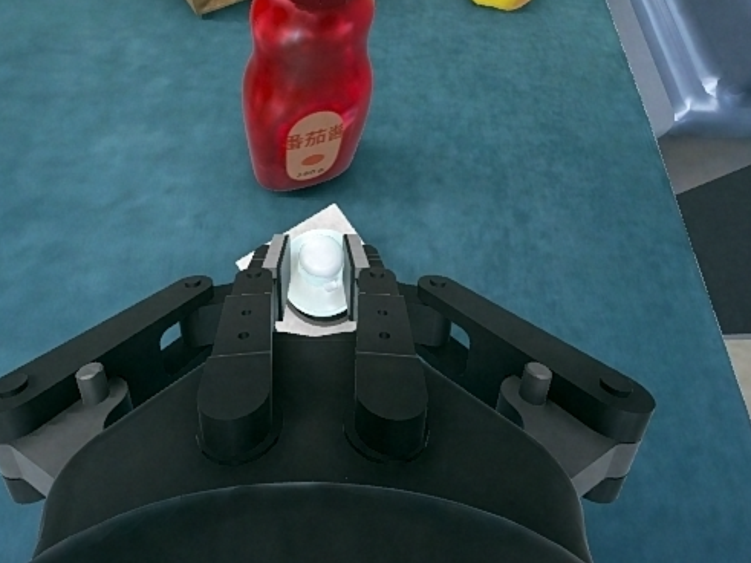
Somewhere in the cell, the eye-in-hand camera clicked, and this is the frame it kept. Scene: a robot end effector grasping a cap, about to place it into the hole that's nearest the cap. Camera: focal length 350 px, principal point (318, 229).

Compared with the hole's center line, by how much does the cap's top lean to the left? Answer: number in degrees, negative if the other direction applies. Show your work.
Lower end at (322, 276)
30 mm back along its center line: (321, 258)
If it were straight, that would be at (328, 262)
The difference has a component of 7.0 px to the left
At about 2.25 px/mm, that's 7.0 / 2.25 = 3.1 mm
Its top leans asin(3.1 / 30) = 6° that way, so its lower end points to the right
Final answer: 6
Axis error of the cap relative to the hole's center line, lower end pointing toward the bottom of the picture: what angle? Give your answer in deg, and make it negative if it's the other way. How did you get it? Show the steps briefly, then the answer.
Lower end at (322, 276)
30 mm back along its center line: (321, 258)
If it were straight, that would be at (328, 262)
The difference has a component of 4.0 px toward the top of the picture
At about 2.2 px/mm, that's 4.0 / 2.2 = 1.8 mm
Its top leans asin(1.8 / 30) = 3° that way, so its lower end points toward the bottom of the picture
Final answer: 3
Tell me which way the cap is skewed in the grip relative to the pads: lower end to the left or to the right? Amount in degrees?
right, 1 deg
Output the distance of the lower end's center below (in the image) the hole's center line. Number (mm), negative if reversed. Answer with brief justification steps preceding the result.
Lower end at (322, 276), hole at (324, 281)
Gap along the axis ≈ 11.2 mm
Pushed straight in, it lands at (320, 280)
Its miss has a component of 1.1 px toward the top of the picture
Scale that way ≈ 1.8 px/mm
Offset = 1.1 / 1.8 = 0.6 mm
Final answer: -0.6
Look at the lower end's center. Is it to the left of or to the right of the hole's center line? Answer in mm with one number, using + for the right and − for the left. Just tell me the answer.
-2.3
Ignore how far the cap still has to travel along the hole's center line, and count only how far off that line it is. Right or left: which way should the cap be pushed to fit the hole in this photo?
It should be pushed to the right.
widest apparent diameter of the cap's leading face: 80 px
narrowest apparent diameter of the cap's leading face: 78 px
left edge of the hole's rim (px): (284, 280)
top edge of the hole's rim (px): (324, 243)
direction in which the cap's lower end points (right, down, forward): [0.03, 0.38, 0.92]
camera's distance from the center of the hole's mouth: 19.5 cm
